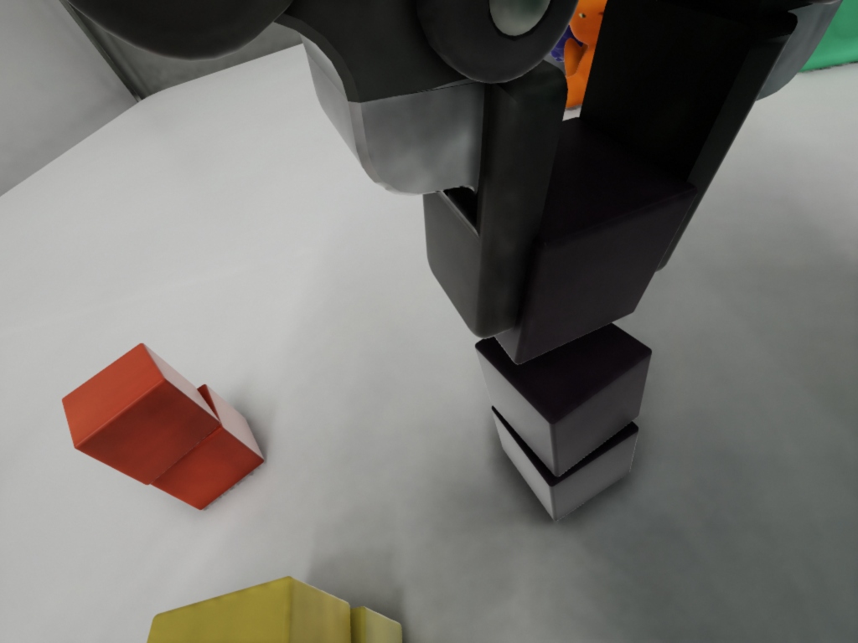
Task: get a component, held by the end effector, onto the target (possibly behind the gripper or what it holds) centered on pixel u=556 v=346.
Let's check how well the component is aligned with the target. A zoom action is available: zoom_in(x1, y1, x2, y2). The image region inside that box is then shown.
zoom_in(380, 90, 790, 500)
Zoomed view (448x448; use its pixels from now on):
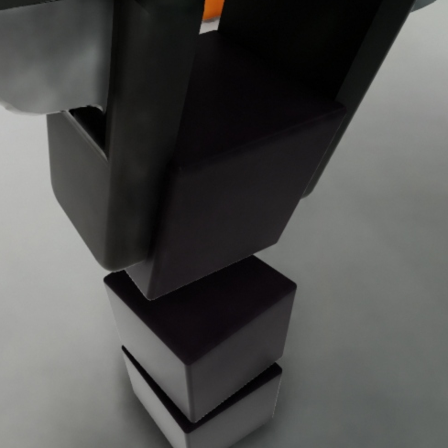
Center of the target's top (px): (192,280)
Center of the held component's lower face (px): (168,221)
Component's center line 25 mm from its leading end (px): (199,89)
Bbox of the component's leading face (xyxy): [70, 159, 278, 304]
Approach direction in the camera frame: [0.26, 0.67, 0.70]
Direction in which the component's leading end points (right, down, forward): [0.04, 0.64, 0.77]
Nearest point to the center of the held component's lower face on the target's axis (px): (189,229)
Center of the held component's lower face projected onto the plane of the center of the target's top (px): (174,271)
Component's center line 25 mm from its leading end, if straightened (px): (154,89)
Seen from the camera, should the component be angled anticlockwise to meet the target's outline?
Yes
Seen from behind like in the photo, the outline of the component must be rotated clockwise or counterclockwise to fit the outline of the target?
counterclockwise
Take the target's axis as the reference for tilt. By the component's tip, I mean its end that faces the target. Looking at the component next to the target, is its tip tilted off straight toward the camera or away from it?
Its tip is tilted off away from the camera.
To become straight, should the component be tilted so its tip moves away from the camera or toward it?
It should be tilted so its tip moves toward the camera.
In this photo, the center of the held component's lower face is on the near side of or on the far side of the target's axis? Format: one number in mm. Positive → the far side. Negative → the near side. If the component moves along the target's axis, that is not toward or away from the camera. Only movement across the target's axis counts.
2.4
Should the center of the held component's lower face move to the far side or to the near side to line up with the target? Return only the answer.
Near side
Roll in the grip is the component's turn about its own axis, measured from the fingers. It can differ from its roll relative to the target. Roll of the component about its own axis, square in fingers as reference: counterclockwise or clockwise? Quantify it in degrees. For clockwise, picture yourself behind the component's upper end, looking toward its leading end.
Counterclockwise, 1°
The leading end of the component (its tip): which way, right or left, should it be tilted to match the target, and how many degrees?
Right, 13°
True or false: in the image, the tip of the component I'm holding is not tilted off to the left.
False
